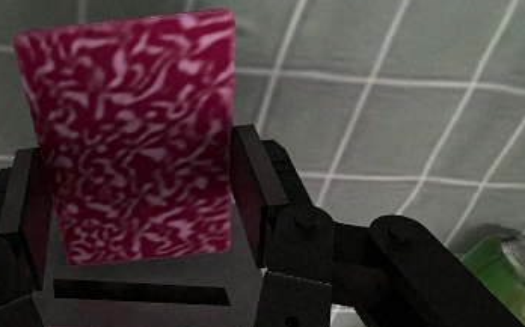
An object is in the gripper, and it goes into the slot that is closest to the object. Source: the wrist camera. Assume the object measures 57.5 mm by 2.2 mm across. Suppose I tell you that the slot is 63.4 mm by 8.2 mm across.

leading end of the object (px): (147, 259)
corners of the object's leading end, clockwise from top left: (70, 264), (225, 248), (226, 253), (70, 269)
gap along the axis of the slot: 10.3 mm
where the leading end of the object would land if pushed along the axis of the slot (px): (142, 278)
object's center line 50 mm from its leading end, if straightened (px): (178, 145)
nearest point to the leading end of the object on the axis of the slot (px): (148, 273)
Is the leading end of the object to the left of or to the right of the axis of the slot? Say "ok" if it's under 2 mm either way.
ok
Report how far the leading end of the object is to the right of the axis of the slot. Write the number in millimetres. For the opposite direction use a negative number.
-1.5
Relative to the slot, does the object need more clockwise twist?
No.
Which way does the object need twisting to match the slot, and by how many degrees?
Counterclockwise, 2°
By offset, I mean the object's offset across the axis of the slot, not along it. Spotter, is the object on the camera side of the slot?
No
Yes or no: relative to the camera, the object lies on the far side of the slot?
Yes
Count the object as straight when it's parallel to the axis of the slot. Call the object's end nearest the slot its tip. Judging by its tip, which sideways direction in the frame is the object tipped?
Right
